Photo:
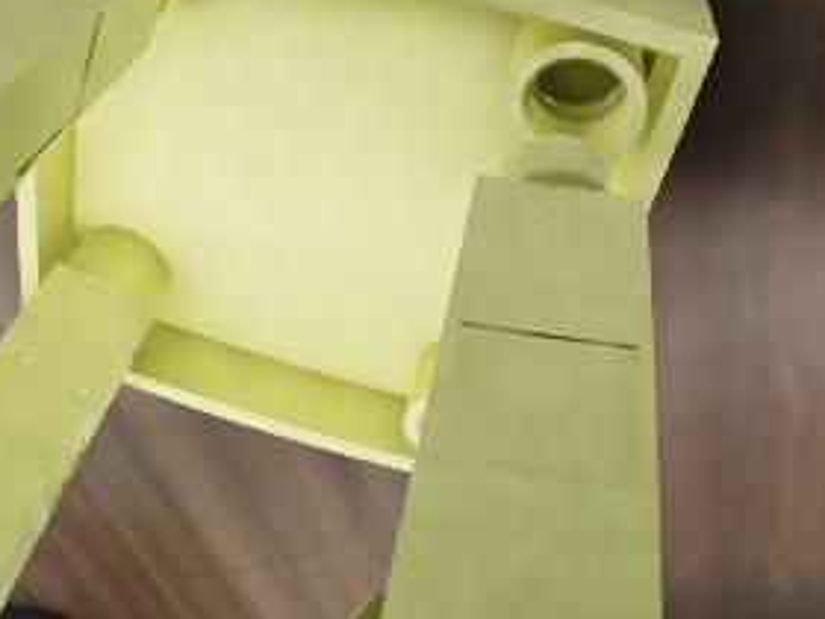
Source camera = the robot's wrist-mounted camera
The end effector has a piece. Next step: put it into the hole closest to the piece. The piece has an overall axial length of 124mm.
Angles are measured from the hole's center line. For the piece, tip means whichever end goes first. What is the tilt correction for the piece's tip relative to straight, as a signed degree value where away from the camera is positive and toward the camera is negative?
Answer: +2°
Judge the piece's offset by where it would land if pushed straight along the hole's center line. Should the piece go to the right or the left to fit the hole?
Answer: It should go to the right.
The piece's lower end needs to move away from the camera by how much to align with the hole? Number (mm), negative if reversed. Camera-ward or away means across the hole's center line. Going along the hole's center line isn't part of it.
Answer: -3.1
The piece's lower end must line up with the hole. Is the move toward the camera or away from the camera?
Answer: toward
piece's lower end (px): [557, 173]
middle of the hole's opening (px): [575, 107]
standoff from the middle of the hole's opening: 23.2 mm
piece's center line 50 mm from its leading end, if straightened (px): [546, 339]
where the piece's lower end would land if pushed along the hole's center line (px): [560, 118]
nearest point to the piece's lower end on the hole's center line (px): [574, 161]
